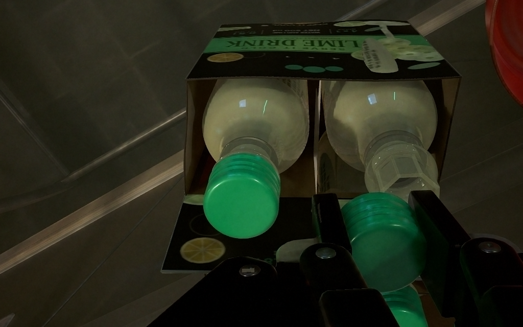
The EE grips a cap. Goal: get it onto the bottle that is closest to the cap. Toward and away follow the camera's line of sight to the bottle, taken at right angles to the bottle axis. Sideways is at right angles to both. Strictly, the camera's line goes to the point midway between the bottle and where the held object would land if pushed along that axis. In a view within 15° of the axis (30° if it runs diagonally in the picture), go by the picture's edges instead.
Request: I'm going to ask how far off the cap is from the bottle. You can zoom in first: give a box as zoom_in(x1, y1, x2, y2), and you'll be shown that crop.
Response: zoom_in(273, 60, 523, 310)
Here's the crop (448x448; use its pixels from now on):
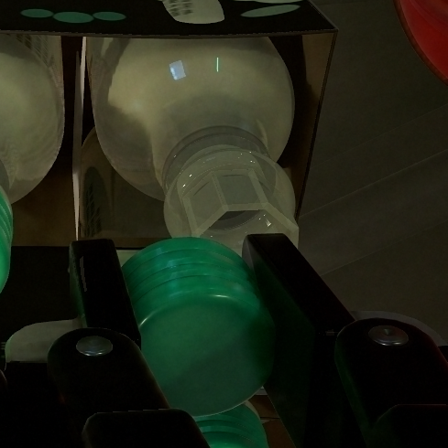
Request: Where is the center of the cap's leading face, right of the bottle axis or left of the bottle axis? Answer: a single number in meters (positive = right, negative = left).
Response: -0.0131
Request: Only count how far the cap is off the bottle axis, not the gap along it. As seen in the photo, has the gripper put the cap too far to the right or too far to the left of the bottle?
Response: It has put it too far to the left.
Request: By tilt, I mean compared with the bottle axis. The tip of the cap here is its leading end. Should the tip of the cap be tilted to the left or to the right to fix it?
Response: The tip should be tilted to the right.
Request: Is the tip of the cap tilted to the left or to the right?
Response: The tip is tilted to the left.
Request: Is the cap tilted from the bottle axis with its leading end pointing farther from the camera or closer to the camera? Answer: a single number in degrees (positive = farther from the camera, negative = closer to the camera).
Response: -1.5
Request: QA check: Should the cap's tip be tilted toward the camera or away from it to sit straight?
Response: The tip should be tilted 1.5° away from the camera.
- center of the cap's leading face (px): [180, 297]
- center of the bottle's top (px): [244, 249]
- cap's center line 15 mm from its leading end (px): [196, 349]
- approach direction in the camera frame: [0.06, -0.44, 0.89]
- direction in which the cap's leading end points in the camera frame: [0.01, -0.45, 0.89]
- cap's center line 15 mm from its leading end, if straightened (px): [192, 348]
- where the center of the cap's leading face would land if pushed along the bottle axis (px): [172, 263]
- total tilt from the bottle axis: 2.8°
